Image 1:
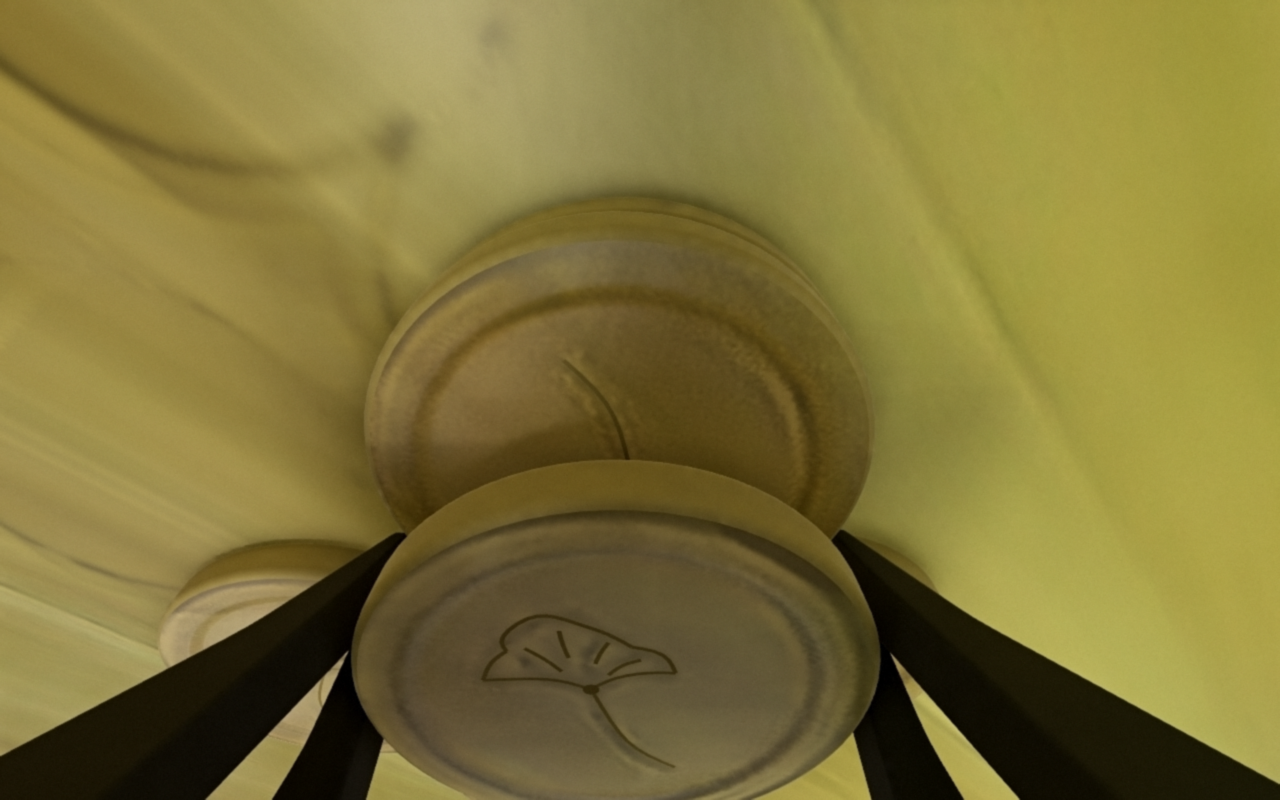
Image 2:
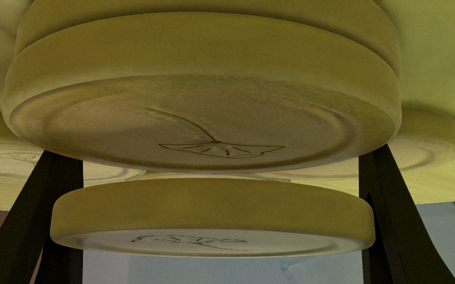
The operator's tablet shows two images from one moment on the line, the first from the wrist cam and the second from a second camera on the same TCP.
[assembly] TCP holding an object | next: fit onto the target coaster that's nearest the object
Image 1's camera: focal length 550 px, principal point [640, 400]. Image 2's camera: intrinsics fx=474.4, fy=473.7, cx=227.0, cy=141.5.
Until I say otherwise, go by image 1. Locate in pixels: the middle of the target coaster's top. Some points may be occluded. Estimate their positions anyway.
[622, 480]
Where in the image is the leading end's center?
[619, 648]
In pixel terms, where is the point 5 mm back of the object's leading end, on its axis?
[618, 676]
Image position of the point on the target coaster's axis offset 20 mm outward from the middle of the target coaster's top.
[619, 586]
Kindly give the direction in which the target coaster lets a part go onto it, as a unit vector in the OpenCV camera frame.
[-0.01, -0.56, 0.83]
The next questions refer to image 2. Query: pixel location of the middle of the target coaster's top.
[205, 142]
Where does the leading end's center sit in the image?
[214, 211]
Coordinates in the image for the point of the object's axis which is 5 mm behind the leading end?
[214, 231]
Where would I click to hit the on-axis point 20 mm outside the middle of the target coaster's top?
[203, 237]
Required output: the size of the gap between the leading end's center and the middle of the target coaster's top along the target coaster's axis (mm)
12.2 mm
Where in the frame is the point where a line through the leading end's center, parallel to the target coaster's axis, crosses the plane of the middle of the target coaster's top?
[215, 165]
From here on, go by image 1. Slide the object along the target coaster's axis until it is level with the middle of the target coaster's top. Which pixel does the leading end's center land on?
[620, 586]
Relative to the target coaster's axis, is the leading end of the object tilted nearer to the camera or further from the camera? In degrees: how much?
Further, 4 degrees
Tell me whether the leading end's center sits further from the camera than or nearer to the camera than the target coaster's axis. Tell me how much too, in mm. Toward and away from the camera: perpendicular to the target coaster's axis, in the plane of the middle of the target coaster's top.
Further, 26.3 mm
